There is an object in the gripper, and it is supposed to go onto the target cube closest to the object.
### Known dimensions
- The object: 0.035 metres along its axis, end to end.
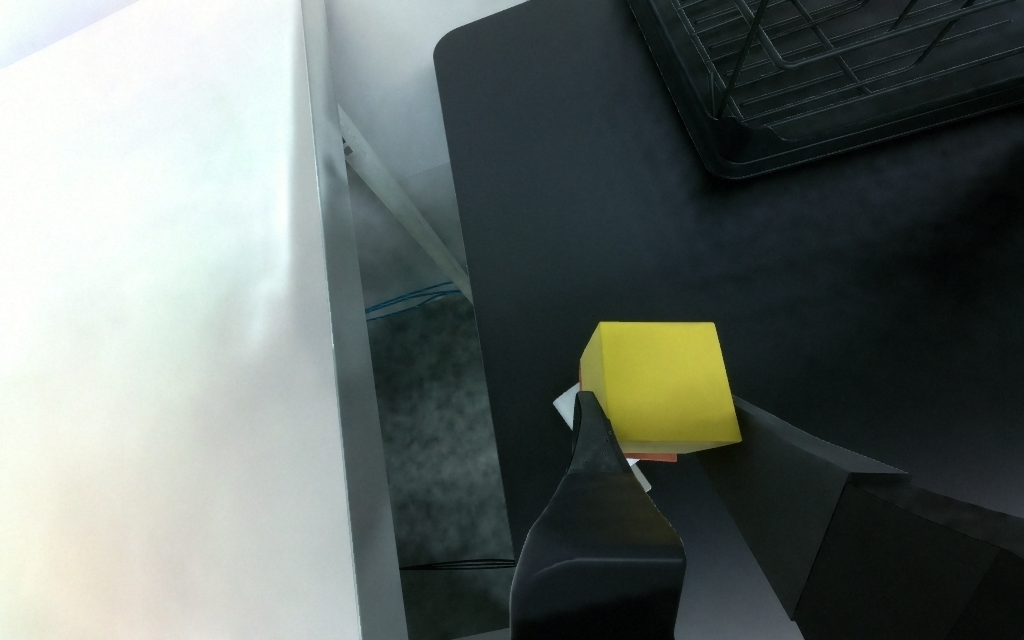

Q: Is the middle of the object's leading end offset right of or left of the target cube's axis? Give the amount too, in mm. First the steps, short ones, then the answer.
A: Leading end at (630, 403), target cube at (625, 409)
Gap along the axis ≈ 6.3 mm
Pushed straight on, it lands at (628, 404)
Its miss has a component of 3.5 px right
Scale that way ≈ 2.74 px/mm
Offset = 3.5 / 2.74 = 1.3 mm
Answer: Right, 1.3 mm

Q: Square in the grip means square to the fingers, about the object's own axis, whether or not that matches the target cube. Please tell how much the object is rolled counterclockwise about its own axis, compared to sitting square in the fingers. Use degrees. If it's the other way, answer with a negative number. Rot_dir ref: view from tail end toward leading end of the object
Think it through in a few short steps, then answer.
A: Across its leading end, its midline runs from (624, 358) to (636, 453)
Square in the fingers, that would run from (624, 358) to (636, 453)
So it's rolled about 0°
Answer: 0

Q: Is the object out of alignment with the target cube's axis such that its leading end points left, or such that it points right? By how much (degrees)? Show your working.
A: Leading end at (630, 403)
30 mm back along its center line: (659, 381)
If it were straight, that would be at (639, 394)
The difference has a component of 21.4 px right
At about 3.66 px/mm, that's 21.4 / 3.66 = 5.8 mm
Its tail end leans asin(5.8 / 30) = 11° that way, so its leading end points left
Answer: Left, 11 degrees

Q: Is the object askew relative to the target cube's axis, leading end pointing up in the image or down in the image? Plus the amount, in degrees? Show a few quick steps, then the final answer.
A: Leading end at (630, 403)
30 mm back along its center line: (659, 381)
If it were straight, that would be at (639, 394)
The difference has a component of 13.5 px up in the image
At about 3.53 px/mm, that's 13.5 / 3.53 = 3.8 mm
Its tail end leans asin(3.8 / 30) = 7° that way, so its leading end points down in the image
Answer: Down, 7 degrees

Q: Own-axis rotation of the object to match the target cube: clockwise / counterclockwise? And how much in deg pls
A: Clockwise, 4 degrees

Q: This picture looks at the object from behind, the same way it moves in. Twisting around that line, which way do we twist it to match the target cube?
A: Clockwise.

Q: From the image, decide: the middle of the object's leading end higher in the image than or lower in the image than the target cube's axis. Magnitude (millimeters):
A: Higher, 1.8 mm

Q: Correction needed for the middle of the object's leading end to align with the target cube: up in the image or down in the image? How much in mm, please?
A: Down, 1.8 mm

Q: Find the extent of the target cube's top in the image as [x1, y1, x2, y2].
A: [578, 362, 678, 462]

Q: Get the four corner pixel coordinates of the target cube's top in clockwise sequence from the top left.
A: (579, 362), (671, 364), (678, 462), (578, 455)

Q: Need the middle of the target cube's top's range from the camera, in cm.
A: 14.8 cm

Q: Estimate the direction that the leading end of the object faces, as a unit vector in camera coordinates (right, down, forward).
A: [0.02, 0.42, 0.91]

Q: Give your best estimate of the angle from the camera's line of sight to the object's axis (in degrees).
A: 20 degrees

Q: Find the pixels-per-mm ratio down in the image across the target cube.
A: 2.7
